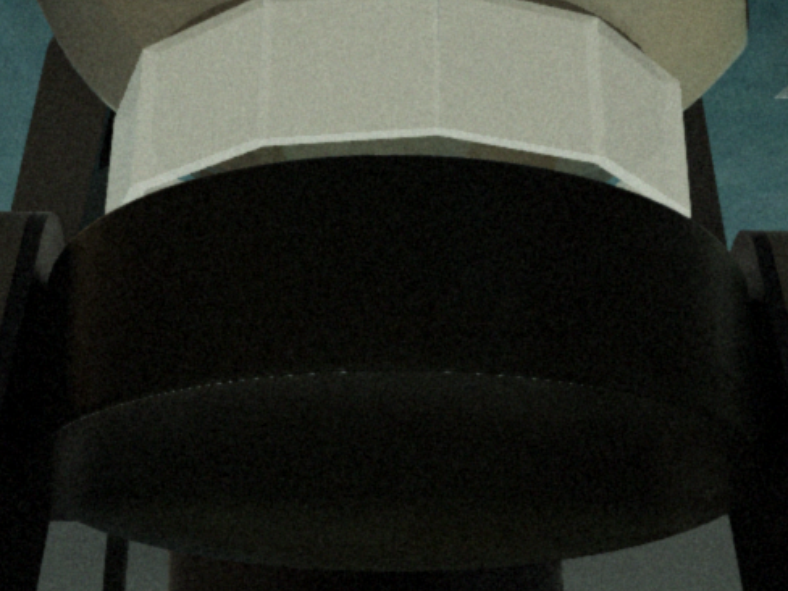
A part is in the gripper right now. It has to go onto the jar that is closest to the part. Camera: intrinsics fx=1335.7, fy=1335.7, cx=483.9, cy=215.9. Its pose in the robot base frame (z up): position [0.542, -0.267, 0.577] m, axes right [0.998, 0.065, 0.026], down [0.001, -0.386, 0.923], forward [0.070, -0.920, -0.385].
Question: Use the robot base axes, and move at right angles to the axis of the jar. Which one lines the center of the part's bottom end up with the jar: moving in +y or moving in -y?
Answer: -y
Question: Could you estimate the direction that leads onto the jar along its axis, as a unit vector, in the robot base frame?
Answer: [0.00, 0.00, -1.00]
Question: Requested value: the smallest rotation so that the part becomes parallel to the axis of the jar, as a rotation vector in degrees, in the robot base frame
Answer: [4, 1, 0]
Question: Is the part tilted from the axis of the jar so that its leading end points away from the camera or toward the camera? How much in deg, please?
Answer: Away, 4.2°
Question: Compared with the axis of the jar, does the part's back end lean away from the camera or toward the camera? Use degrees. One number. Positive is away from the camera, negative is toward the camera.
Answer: -4.2
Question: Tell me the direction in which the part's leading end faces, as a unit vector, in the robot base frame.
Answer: [0.01, -0.07, -1.00]
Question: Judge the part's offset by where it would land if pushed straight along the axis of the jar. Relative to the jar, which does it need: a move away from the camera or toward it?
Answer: away
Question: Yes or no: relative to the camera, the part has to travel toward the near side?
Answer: No
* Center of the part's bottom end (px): (402, 319)
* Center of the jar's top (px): (402, 258)
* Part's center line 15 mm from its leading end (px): (400, 473)
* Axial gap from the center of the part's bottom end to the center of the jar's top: 0.76 cm
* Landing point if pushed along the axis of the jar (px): (402, 245)
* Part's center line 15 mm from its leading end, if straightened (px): (403, 476)
